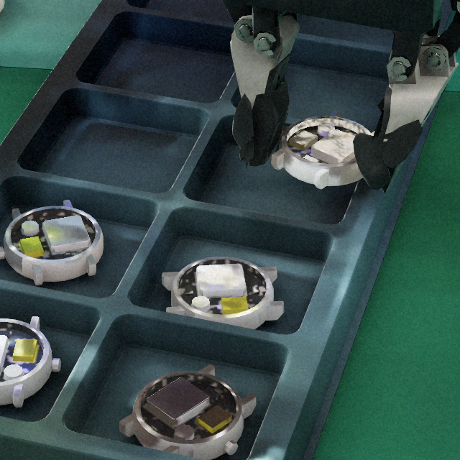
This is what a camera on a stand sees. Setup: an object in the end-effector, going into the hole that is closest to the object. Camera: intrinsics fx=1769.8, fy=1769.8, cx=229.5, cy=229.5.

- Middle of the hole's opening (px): (279, 167)
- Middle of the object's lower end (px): (326, 161)
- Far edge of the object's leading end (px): (327, 136)
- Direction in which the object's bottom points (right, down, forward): [-0.02, 0.81, 0.59]
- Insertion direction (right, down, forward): [-0.02, 0.80, 0.60]
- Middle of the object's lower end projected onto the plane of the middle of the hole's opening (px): (325, 180)
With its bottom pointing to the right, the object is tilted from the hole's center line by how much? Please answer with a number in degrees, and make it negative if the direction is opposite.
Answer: 0
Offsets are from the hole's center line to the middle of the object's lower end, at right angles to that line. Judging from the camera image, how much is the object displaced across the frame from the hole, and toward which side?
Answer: 18.0 mm toward the right
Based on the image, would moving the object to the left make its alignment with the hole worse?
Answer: No
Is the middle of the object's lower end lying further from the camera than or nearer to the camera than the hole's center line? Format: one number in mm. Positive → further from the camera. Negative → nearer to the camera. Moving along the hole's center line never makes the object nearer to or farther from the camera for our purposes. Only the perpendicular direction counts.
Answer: -7.6
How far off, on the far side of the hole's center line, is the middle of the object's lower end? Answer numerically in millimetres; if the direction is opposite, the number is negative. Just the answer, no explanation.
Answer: -7.6
